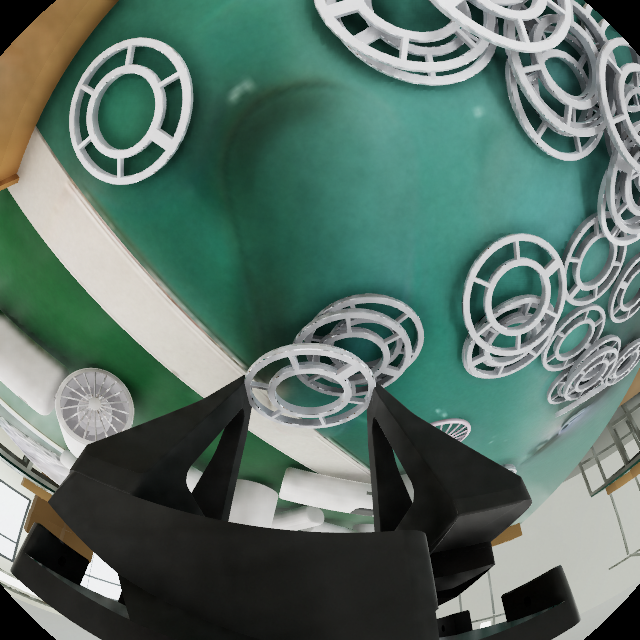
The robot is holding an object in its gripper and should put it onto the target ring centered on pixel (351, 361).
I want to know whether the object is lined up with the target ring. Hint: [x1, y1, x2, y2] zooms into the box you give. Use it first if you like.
[130, 220, 460, 550]
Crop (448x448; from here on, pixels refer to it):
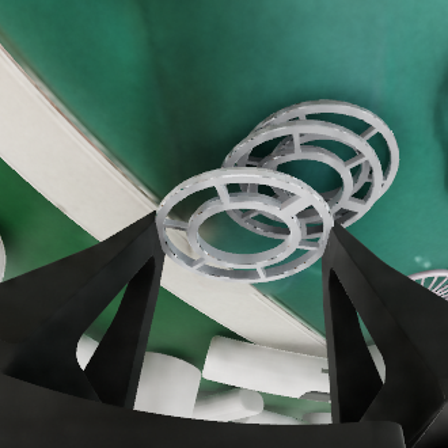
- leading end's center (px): (244,227)
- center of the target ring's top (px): (300,191)
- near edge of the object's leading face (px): (236,165)
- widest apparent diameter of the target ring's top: 167 px
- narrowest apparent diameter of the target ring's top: 114 px
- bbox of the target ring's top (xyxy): [217, 125, 383, 240]
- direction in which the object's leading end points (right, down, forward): [-0.02, -0.63, 0.78]
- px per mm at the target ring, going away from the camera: 2.1
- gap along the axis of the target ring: 12 mm
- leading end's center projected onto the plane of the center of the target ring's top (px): (245,197)
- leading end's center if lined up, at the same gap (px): (303,221)
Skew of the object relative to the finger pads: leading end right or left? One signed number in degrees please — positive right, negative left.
-3
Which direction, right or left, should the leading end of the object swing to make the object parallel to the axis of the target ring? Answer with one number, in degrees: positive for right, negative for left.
1
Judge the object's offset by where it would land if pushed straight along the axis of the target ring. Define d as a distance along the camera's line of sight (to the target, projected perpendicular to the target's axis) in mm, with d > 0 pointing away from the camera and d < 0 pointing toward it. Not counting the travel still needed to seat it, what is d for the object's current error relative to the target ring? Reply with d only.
2
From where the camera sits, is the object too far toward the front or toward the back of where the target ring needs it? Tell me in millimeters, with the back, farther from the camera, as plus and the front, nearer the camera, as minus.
+2 mm
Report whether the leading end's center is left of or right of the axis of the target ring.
left
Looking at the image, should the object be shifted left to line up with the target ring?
No
